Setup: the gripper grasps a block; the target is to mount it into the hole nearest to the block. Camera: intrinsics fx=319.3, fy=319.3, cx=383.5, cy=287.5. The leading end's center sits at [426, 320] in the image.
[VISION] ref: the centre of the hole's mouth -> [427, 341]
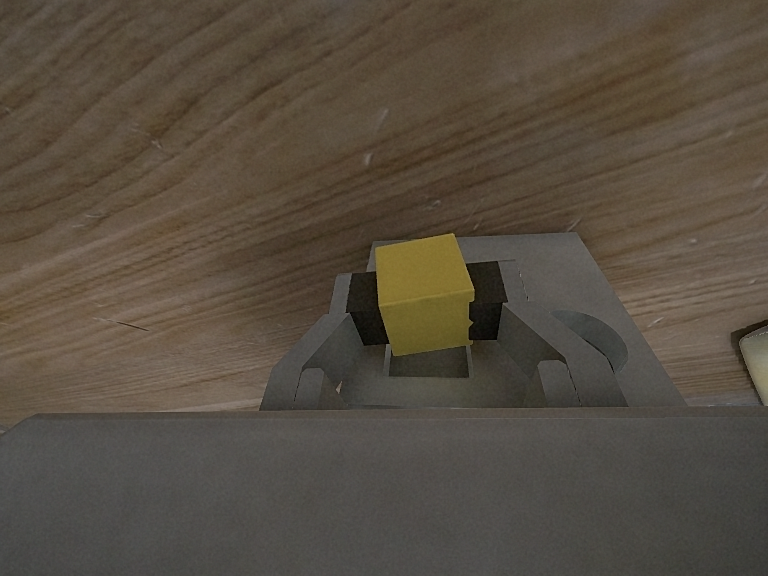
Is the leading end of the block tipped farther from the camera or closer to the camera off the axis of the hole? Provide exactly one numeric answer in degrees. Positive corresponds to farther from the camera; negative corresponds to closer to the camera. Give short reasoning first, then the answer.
If it were straight, the block would be seen about 42° from end-on
It's seen about 38° from end-on
Its tail end leans 42 - 38 = 4° closer to the camera, so its leading end points farther from the camera
Answer: +4
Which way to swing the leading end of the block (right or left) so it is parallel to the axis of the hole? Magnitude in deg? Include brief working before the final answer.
Leading end at [426, 320]
20 mm back along its center line: [421, 277]
If it were straight, that would be at [424, 273]
The difference has a component of 4.1 px left
At about 3.46 px/mm, that's 4.1 / 3.46 = 1.2 mm
Its tail end leans asin(1.2 / 20) = 3° that way, so its leading end points right
Answer: left, 3°
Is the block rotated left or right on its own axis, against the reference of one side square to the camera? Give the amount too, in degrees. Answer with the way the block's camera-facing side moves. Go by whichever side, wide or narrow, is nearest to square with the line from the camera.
right, 3°
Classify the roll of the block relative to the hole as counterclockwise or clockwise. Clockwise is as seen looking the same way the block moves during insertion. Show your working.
Across its leading end, its midline runs from [390, 325] to [463, 314]
Matched to the hole, that would run from [390, 321] to [464, 318]
So it's rolled about 9° counterclockwise
Answer: counterclockwise
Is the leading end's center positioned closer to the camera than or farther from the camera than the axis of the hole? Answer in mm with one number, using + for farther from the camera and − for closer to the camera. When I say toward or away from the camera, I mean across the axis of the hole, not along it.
+1.8
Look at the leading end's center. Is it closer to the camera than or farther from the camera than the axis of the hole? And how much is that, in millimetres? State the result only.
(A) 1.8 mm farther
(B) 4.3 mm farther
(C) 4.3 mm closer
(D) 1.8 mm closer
A
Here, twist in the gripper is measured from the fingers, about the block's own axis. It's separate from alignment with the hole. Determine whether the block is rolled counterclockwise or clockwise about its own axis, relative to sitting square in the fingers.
counterclockwise
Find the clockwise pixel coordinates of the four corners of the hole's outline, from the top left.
[390, 312], [465, 311], [474, 378], [382, 376]
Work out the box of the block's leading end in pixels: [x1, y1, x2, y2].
[388, 287, 473, 357]
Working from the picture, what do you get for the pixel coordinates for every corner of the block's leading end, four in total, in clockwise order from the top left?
[388, 299], [455, 287], [473, 345], [393, 357]
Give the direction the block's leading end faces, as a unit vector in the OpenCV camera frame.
[0.18, 0.68, 0.71]
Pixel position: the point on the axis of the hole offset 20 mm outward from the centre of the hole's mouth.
[425, 300]
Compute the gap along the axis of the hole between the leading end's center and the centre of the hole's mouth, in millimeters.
8.9 mm
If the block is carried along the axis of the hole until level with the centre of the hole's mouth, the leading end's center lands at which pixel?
[427, 337]
